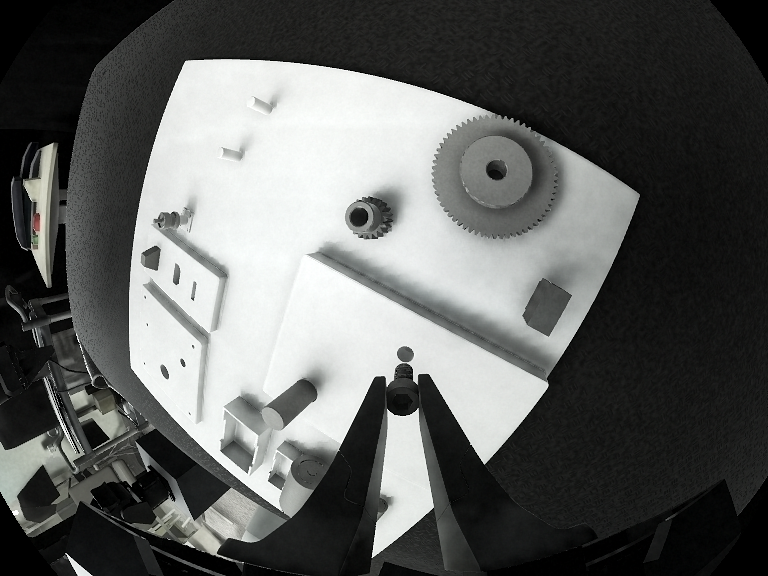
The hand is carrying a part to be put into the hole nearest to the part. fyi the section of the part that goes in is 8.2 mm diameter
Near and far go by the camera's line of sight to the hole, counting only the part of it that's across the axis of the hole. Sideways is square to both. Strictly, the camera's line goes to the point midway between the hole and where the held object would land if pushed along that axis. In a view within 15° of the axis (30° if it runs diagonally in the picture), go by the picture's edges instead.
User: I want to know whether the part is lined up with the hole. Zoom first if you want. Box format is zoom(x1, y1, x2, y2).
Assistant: zoom(360, 310, 460, 410)
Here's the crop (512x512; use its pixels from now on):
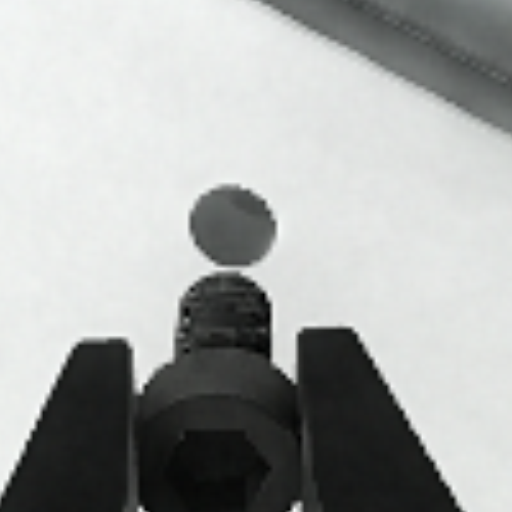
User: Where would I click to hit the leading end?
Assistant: (224, 311)
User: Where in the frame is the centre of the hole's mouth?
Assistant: (232, 227)
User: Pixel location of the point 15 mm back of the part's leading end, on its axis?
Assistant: (221, 388)
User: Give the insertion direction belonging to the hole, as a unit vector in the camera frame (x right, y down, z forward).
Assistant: [0.31, -0.17, 0.94]
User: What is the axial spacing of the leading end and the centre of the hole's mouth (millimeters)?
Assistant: 22
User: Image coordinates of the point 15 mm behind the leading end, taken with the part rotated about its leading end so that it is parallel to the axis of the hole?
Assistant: (177, 390)
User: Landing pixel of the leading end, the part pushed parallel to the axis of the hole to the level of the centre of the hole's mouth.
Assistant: (279, 218)
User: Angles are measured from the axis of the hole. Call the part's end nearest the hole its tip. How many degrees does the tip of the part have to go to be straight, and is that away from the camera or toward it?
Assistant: 8°, toward the camera
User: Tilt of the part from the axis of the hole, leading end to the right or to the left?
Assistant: Left
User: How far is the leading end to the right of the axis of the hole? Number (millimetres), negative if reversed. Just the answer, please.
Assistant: 4
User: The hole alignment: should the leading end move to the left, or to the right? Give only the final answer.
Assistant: Left
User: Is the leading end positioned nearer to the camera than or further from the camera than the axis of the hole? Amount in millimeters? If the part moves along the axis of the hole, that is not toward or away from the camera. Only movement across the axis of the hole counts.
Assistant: 4 mm nearer
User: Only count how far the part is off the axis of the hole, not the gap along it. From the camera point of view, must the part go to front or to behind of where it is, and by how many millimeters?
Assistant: To behind, 4 mm
